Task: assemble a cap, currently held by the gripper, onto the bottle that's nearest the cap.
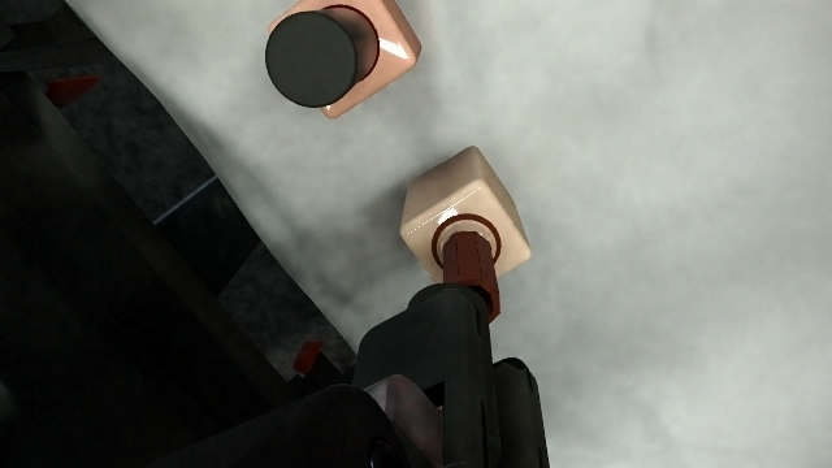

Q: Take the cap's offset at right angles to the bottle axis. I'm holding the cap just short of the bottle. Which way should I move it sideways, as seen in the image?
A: Right.

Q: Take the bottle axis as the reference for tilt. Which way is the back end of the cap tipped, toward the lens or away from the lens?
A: Away from the lens

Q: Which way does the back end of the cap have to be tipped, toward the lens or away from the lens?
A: Toward the lens

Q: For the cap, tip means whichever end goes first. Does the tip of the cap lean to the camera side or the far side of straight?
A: It leans to the camera side, by 12°.
